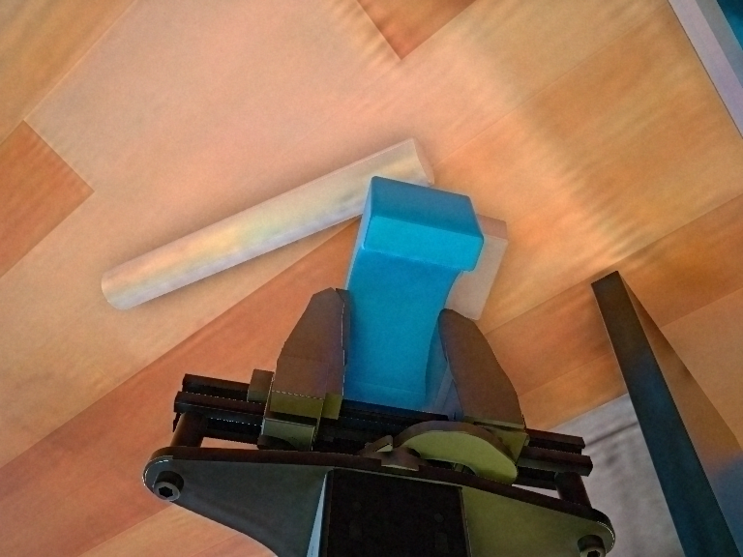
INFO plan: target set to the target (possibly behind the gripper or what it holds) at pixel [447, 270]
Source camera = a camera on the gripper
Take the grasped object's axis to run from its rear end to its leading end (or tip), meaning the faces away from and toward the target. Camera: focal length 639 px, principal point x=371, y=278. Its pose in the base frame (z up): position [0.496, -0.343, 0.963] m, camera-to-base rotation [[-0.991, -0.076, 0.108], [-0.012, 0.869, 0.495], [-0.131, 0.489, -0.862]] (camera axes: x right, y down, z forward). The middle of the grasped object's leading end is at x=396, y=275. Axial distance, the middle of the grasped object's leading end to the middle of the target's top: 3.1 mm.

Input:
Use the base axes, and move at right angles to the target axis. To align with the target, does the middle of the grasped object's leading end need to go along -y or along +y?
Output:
-y
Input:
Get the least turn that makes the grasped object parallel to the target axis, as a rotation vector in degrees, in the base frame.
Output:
[-1, 7, 0]
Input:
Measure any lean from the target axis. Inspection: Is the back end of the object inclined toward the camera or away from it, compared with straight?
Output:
The back end is inclined 1.6° toward the camera.
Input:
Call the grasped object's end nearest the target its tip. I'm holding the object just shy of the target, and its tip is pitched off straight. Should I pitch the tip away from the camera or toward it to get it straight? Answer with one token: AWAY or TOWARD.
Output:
TOWARD
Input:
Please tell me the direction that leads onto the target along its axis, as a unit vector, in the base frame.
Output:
[0.00, 0.00, -1.00]
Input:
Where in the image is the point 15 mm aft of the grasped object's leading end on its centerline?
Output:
x=397, y=300
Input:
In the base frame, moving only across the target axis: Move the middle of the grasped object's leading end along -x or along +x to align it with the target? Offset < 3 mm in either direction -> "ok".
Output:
-x
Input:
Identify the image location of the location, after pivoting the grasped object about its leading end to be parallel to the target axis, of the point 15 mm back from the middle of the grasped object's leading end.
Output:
x=391, y=301
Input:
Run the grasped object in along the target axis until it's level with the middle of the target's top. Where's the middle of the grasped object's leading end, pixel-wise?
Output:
x=397, y=270
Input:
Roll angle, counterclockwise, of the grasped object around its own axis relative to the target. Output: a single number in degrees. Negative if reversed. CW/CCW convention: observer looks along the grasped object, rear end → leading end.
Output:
-0.8
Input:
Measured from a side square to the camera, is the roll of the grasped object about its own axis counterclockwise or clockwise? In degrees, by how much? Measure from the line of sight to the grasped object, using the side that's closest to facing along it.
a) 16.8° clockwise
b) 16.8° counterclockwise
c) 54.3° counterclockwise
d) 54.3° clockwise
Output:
a
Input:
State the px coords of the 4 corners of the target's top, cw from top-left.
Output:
x=412, y=215, x=509, y=239, x=479, y=321, x=390, y=299
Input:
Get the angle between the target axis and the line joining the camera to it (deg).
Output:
28.6°
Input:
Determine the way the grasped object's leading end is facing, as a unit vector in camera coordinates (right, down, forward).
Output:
[0.01, -0.48, 0.88]
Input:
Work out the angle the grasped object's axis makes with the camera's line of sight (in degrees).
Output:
28.3°
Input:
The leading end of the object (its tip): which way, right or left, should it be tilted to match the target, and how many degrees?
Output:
Right, 7.1°
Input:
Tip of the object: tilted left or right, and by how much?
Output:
Left by 7.1°
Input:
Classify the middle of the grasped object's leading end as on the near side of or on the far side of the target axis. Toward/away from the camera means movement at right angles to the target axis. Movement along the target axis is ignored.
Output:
Far side
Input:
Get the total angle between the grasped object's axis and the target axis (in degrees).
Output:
7.3°
